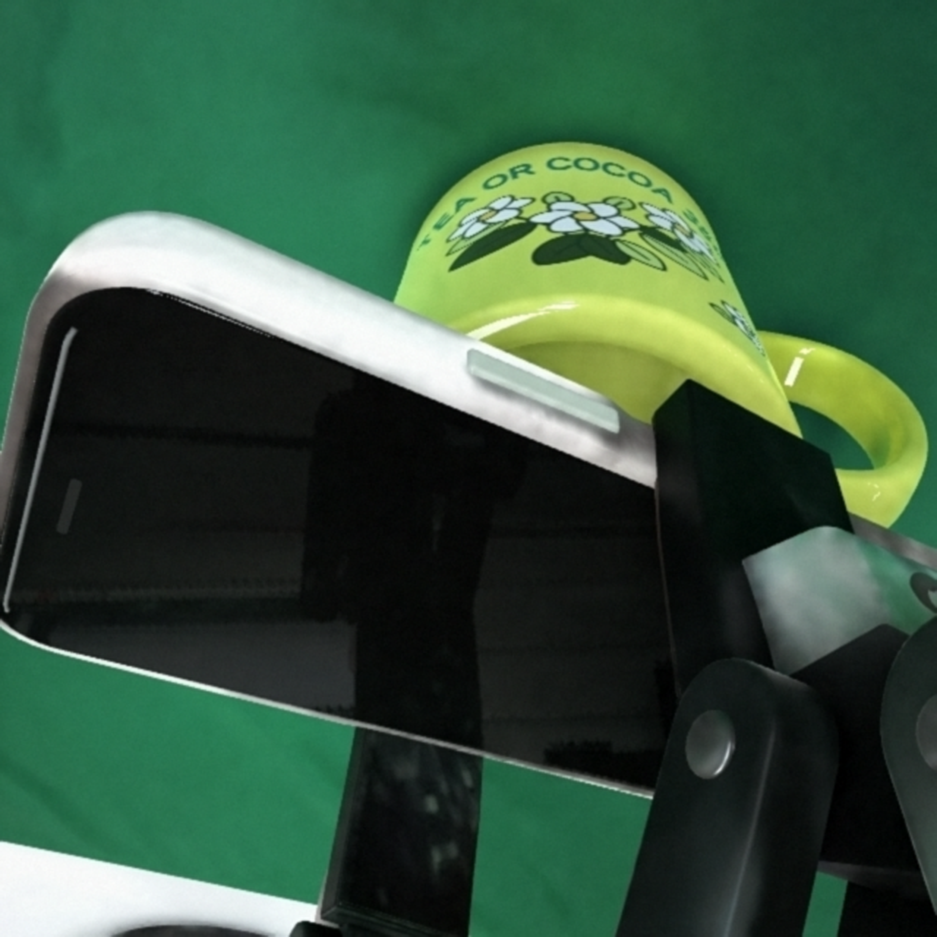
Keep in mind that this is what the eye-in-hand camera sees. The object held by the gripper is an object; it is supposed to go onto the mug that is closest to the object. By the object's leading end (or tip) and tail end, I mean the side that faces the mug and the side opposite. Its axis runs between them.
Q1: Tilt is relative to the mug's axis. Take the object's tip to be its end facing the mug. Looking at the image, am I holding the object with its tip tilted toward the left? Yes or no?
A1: Yes

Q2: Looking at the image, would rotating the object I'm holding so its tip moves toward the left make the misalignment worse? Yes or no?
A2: Yes

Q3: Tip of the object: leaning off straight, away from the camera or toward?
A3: Toward

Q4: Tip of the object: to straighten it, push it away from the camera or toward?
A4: Away

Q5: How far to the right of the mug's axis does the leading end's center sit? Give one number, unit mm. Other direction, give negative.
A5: -8.8

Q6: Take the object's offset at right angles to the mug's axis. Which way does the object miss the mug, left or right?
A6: left

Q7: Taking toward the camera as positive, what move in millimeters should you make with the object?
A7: -12.0 mm

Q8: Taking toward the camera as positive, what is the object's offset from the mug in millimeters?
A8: 12.0 mm
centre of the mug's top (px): (566, 519)
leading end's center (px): (509, 570)
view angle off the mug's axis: 37.2 degrees
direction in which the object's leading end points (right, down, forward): [0.02, -0.75, 0.66]
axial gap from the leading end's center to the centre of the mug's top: 28.2 mm
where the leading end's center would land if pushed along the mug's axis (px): (516, 462)
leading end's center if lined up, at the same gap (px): (568, 633)
